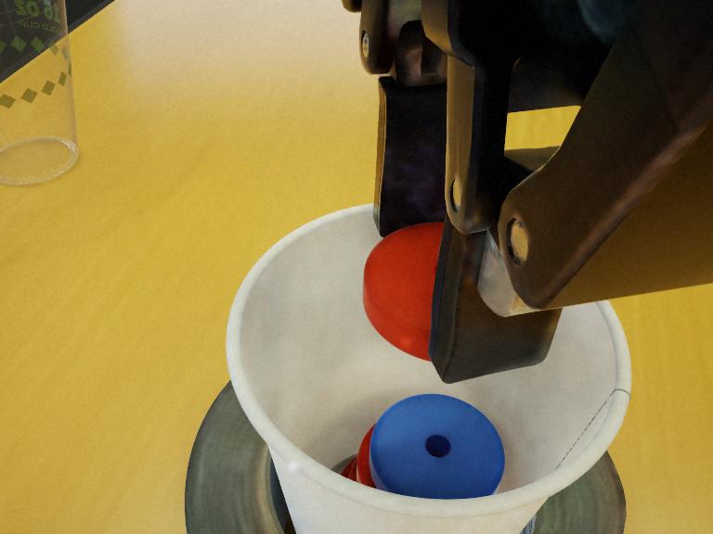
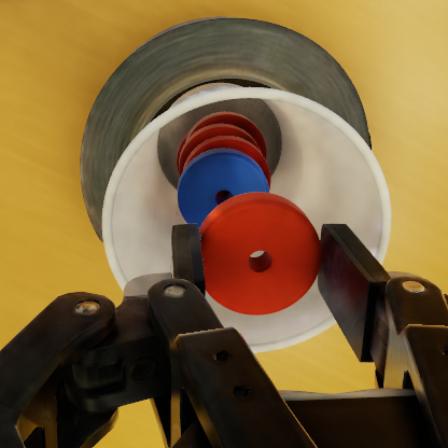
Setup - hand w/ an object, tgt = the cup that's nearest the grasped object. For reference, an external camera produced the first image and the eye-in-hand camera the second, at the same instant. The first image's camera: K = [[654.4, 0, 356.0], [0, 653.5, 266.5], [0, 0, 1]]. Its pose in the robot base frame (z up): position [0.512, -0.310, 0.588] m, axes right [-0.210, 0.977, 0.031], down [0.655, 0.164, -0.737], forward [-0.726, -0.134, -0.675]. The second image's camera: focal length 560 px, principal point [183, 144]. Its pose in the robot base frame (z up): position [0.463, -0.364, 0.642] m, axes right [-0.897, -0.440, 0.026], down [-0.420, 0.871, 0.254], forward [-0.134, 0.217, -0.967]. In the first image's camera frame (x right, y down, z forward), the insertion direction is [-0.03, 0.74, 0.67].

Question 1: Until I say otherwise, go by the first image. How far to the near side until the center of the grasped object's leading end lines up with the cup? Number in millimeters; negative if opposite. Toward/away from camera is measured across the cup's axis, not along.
4
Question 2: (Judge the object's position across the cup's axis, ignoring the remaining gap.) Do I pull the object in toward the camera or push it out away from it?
Pull it in toward the camera, 4 mm.
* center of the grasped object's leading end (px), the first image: [444, 304]
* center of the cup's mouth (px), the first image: [428, 321]
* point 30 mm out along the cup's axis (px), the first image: [445, 215]
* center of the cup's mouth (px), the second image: [247, 231]
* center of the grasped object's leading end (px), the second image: [254, 246]
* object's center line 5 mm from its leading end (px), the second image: [257, 254]
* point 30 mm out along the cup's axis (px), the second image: [263, 277]
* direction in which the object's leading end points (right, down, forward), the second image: [-0.04, -0.26, 0.96]
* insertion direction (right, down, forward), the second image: [-0.03, -0.25, 0.97]
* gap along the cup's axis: 3 mm
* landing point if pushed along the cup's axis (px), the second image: [253, 243]
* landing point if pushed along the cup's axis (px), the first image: [443, 312]
